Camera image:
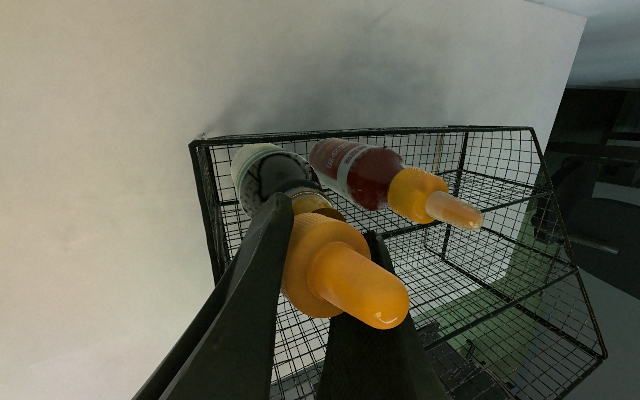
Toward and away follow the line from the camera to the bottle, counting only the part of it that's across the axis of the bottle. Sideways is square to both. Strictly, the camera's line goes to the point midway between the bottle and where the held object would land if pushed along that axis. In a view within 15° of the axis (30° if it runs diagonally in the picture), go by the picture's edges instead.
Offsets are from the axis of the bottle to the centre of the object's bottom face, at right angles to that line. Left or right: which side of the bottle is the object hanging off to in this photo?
left
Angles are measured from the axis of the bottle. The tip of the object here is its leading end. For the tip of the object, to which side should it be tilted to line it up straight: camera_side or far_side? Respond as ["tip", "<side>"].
["tip", "camera_side"]
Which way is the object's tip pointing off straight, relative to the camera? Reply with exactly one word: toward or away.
away
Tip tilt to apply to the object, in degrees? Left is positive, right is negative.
-10°
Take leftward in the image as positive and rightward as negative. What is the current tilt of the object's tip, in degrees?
10°
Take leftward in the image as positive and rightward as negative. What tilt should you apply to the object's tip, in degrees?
-10°
